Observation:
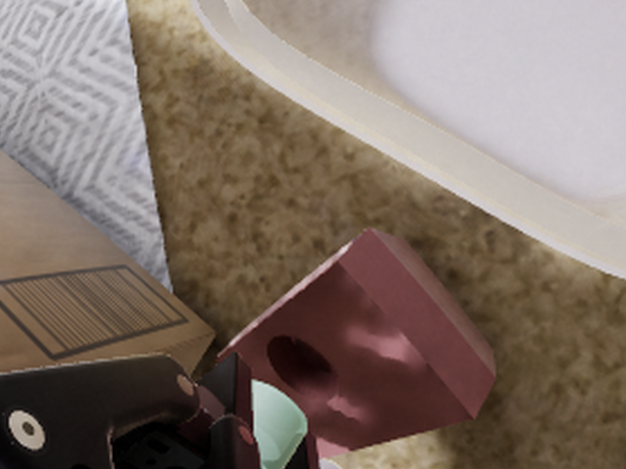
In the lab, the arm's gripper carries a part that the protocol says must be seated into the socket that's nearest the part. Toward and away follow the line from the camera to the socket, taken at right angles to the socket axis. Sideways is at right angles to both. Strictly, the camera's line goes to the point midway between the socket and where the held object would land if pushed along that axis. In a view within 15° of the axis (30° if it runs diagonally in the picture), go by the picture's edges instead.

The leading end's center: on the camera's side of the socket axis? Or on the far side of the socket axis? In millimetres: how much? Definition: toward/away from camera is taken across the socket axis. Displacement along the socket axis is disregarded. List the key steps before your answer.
Leading end at [271, 408], socket at [301, 369]
Gap along the axis ≈ 17.7 mm
Pushed straight in, it lands at [305, 368]
Its miss has a component of 2.8 px towards the camera
Scale that way ≈ 1.73 px/mm
Offset = 2.8 / 1.73 = 1.6 mm
Answer: 1.6 mm to the camera's side
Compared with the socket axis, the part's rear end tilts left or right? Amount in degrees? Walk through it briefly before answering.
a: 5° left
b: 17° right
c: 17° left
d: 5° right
Leading end at [271, 408]
10 mm back along its center line: [253, 434]
If it were straight, that would be at [251, 432]
The difference has a component of 3.1 px right
At about 3.55 px/mm, that's 3.1 / 3.55 = 0.9 mm
Its rear end leans asin(0.9 / 10) = 5° that way, so its leading end points left
Answer: d
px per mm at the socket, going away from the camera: 1.7
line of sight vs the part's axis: 64°
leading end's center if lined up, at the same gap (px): [268, 408]
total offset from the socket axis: 1.8 mm
